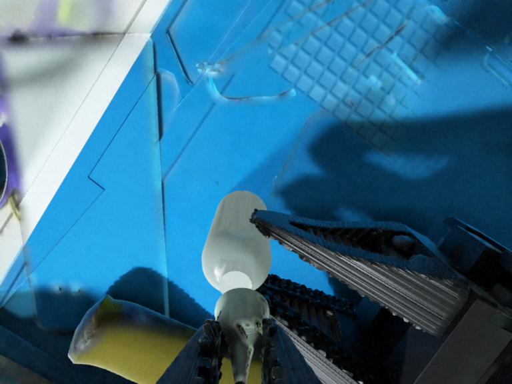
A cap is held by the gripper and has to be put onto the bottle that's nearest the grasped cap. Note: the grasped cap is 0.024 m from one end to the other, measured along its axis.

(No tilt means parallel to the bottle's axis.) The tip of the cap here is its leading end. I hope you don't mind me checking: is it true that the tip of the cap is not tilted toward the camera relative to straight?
No
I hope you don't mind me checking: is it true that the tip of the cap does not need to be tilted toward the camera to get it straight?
Yes
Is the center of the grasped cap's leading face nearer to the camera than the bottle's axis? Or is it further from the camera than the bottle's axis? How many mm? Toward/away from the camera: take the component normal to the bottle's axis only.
4.6 mm nearer
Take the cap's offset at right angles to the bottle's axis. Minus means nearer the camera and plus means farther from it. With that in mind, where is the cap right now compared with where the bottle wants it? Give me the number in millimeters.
-4.6 mm
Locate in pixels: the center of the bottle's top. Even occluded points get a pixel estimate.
[235, 285]
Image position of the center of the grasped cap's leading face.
[242, 309]
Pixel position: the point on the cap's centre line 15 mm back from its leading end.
[240, 352]
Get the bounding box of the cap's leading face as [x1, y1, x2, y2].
[215, 287, 269, 330]
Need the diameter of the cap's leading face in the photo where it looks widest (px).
54
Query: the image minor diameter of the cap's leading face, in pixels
43
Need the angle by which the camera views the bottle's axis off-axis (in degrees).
29
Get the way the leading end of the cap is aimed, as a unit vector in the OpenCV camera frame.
[-0.01, -0.39, 0.92]
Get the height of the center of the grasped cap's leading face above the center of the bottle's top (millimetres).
20.7
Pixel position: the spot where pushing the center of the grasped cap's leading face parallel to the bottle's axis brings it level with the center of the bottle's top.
[244, 273]
